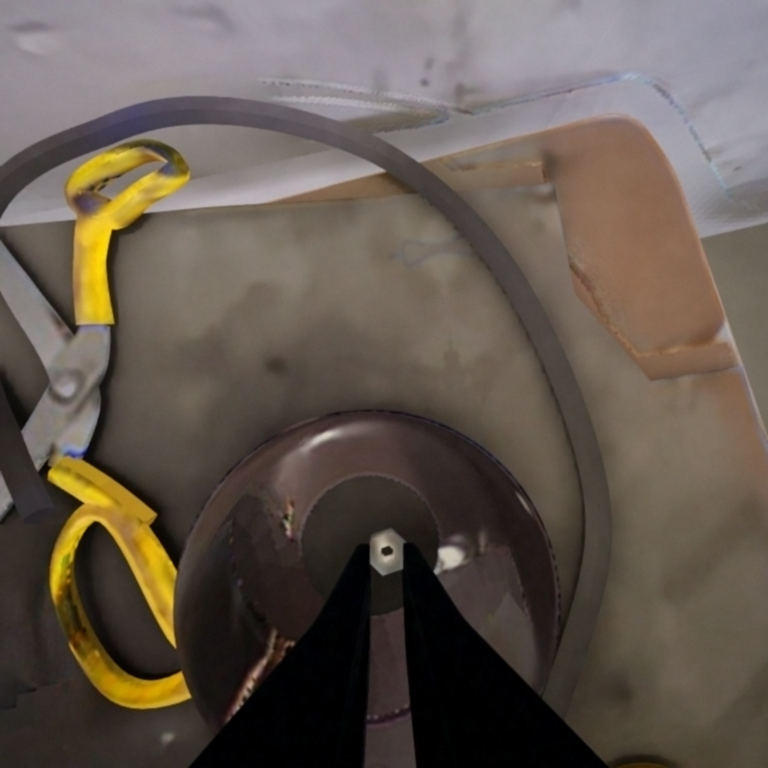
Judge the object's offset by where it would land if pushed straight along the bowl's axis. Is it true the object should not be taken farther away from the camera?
No
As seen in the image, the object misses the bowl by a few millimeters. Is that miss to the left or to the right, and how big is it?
To the right, 5.1 mm
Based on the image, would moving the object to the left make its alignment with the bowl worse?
No
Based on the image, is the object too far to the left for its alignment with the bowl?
No
